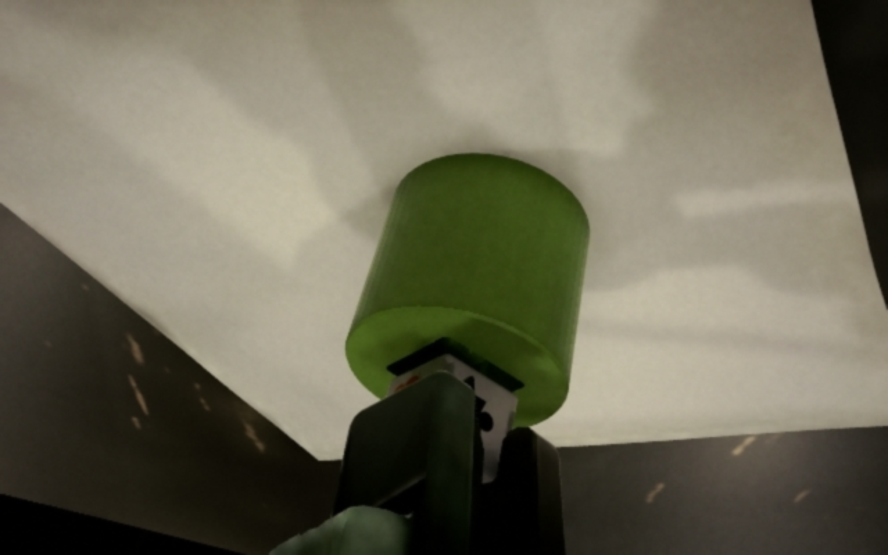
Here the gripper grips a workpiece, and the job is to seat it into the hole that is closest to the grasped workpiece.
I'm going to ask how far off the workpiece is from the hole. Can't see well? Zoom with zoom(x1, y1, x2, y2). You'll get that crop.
zoom(320, 270, 600, 550)
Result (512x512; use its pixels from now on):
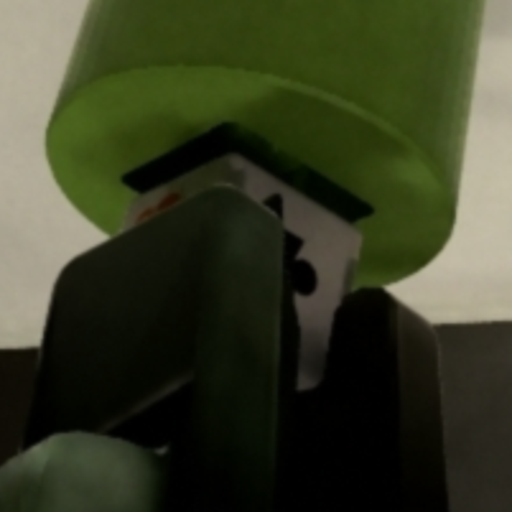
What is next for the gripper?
It's lined up and straight, so guide it straight in.
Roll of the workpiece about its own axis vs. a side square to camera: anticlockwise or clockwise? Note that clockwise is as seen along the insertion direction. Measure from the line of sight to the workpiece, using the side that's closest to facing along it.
clockwise
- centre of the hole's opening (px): [245, 194]
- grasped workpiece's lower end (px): [245, 212]
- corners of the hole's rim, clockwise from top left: [114, 179], [232, 118], [380, 211], [256, 261]
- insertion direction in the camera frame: [0.21, -0.78, 0.59]
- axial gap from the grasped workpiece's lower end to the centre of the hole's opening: 1.8 mm
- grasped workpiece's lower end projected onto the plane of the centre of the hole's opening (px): [249, 195]
